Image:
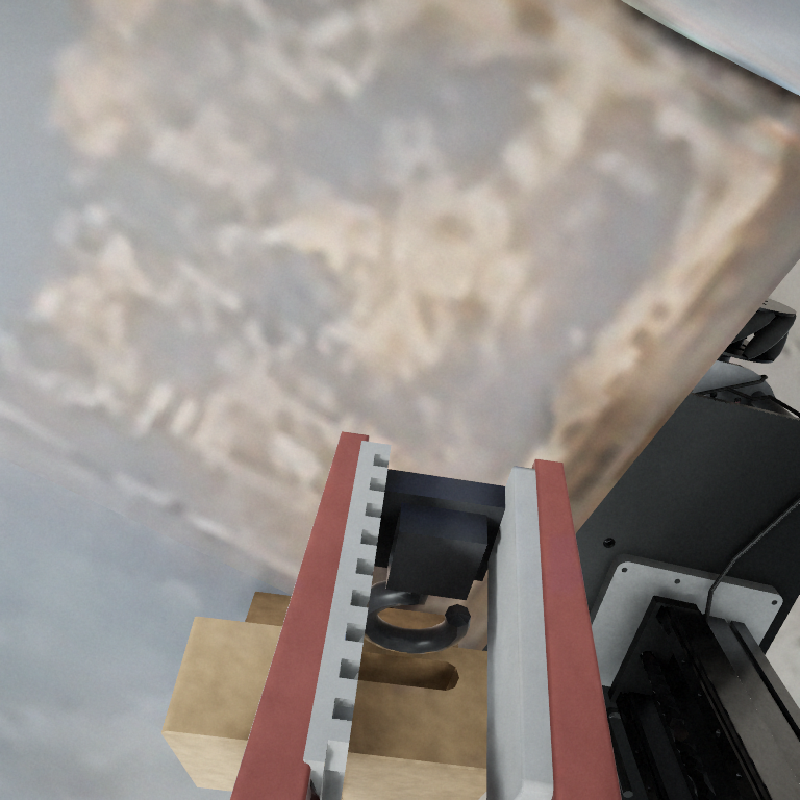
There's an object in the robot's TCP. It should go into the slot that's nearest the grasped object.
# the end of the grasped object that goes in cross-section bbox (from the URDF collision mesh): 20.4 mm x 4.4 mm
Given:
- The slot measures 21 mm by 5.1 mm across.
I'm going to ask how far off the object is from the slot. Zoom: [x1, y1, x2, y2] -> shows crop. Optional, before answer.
[260, 470, 550, 760]
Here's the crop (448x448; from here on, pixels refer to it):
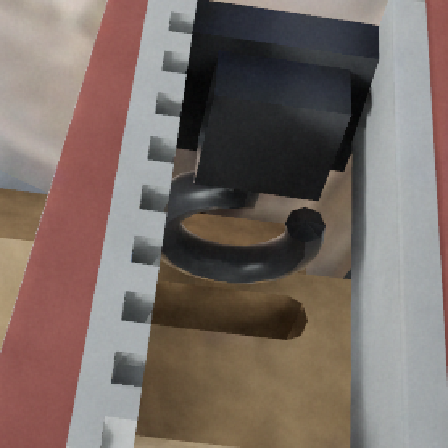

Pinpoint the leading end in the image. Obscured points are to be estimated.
[219, 272]

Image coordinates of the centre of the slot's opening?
[217, 309]

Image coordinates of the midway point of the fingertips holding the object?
[281, 36]

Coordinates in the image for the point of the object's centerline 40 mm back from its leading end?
[282, 59]

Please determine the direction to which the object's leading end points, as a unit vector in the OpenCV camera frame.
[-0.14, 0.73, 0.67]

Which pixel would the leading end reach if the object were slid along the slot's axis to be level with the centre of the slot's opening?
[217, 279]

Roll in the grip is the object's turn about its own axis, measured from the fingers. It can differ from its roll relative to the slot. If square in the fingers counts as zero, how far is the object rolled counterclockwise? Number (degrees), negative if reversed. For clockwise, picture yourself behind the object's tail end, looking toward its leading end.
1.2

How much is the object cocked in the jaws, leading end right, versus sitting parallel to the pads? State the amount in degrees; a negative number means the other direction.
-1.9

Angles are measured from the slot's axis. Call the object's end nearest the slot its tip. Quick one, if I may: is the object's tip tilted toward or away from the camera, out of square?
Toward

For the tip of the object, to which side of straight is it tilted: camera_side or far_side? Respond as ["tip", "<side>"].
["tip", "camera_side"]

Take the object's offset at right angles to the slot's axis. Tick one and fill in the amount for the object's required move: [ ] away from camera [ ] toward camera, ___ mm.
Toward camera, 3.3 mm

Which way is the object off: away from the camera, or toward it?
away

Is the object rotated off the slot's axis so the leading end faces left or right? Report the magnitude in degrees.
left, 0.8 deg

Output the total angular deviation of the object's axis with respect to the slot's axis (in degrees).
8.2 deg
